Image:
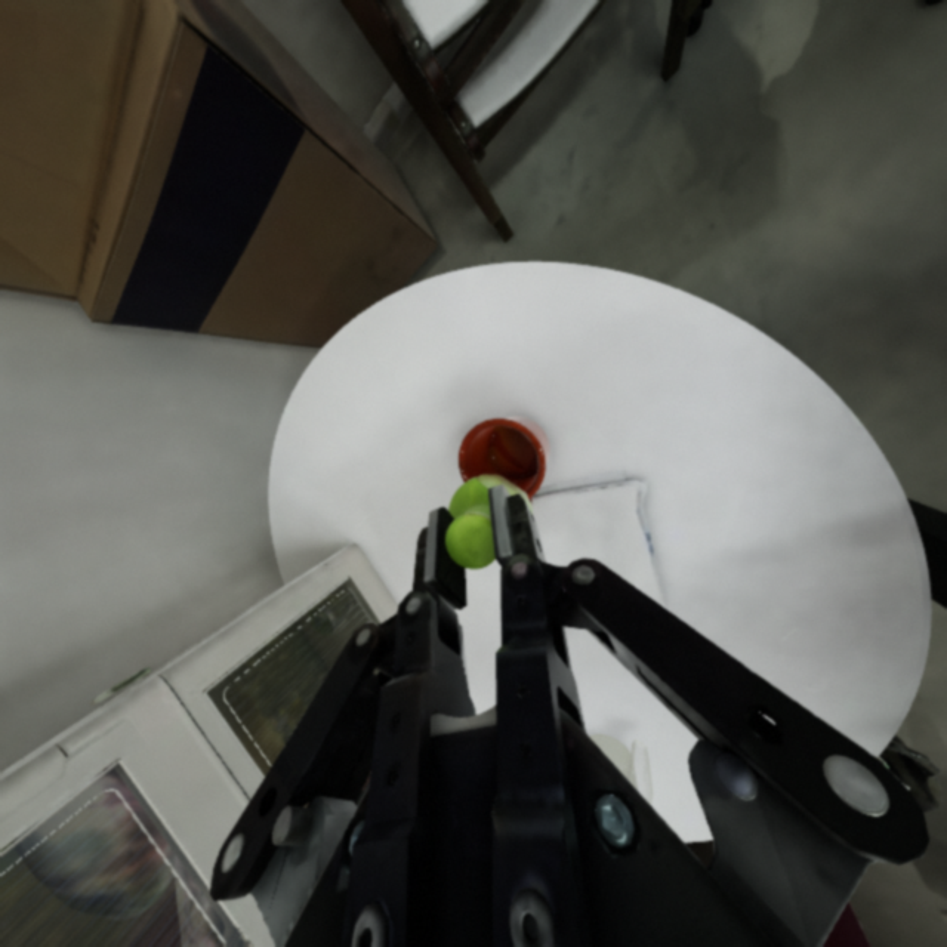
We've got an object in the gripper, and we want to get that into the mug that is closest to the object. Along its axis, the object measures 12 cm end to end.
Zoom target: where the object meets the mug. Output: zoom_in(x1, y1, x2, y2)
zoom_in(350, 360, 620, 630)
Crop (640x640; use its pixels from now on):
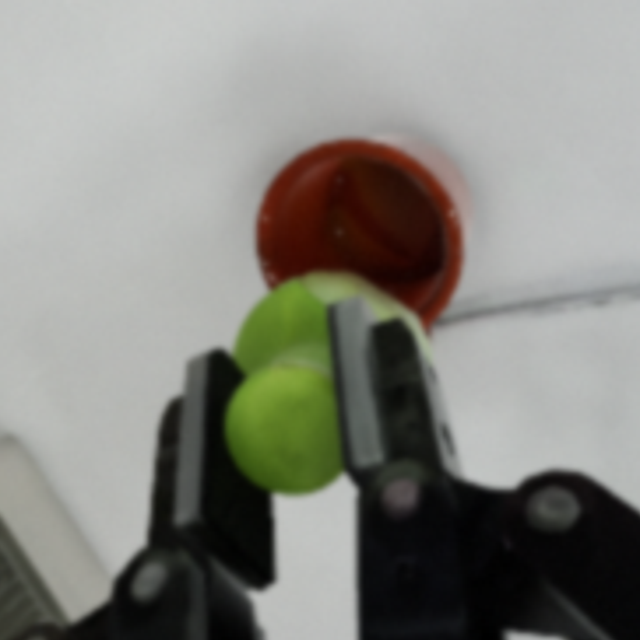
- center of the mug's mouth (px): (352, 248)
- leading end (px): (365, 321)
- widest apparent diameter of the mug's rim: 196 px
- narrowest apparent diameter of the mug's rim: 181 px
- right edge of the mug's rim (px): (451, 258)
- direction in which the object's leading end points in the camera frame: [0.21, -0.07, 0.98]
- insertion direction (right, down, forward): [0.36, -0.27, 0.89]

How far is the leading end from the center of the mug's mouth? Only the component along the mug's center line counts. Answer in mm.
Unclear from this far: roughly 67 to 99 mm. A closer look would settle it.
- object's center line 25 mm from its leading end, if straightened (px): (342, 351)
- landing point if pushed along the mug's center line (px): (415, 260)

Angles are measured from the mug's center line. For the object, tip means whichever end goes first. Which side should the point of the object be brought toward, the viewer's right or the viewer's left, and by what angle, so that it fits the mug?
The viewer's right, 9°

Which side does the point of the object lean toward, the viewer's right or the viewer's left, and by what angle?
The viewer's left, 9°

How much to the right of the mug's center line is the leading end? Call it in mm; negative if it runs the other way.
26.8

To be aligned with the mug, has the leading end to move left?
yes

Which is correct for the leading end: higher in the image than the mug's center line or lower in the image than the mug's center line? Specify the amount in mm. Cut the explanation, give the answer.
2.5 mm lower

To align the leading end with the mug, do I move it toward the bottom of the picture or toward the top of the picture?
up

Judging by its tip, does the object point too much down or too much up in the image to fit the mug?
down
